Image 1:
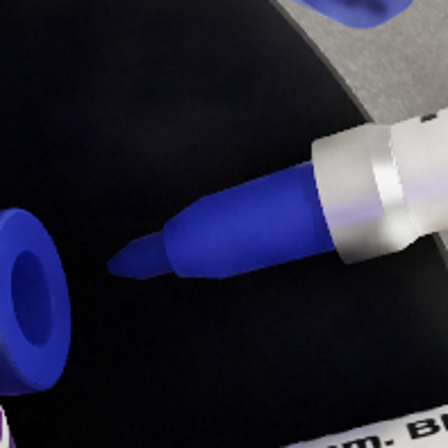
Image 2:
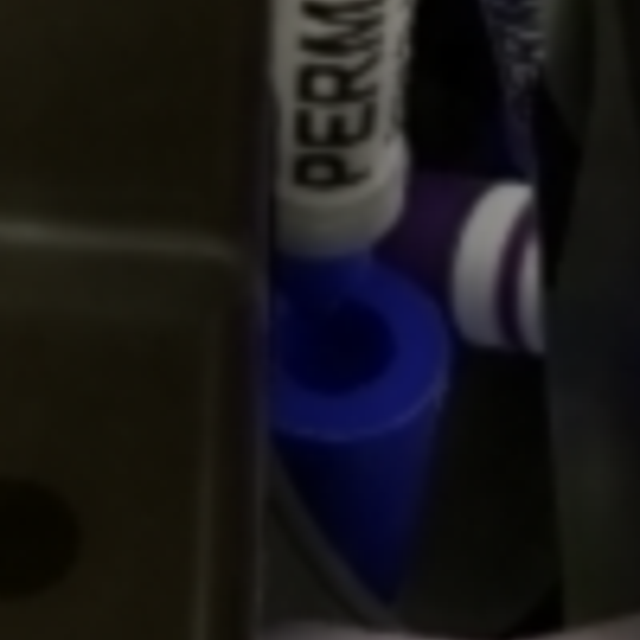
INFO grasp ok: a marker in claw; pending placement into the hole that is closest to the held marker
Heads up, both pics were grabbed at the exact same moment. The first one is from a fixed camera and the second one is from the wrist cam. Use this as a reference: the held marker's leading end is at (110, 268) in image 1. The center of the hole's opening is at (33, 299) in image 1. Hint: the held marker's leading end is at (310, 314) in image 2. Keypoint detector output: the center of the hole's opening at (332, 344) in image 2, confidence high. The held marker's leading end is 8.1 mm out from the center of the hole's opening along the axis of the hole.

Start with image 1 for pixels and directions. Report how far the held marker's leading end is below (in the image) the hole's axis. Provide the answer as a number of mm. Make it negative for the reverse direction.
-2
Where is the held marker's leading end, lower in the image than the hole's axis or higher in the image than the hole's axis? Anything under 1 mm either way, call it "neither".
higher
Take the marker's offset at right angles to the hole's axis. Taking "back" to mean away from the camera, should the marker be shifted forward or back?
forward
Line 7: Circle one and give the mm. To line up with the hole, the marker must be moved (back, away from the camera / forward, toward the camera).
Forward, toward the camera, 2 mm
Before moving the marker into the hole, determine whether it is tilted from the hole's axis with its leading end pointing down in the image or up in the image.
down
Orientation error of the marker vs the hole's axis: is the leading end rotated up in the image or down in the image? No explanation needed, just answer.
down
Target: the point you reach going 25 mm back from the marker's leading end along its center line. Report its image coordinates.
(352, 198)
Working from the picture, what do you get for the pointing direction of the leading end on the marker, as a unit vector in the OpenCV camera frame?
[-0.89, 0.24, 0.39]
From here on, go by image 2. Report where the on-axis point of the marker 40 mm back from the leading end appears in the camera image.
(326, 72)
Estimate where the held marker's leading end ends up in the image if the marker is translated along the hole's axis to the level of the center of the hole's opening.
(306, 362)
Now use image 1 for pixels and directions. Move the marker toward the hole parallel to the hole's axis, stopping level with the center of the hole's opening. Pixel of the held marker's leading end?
(39, 280)
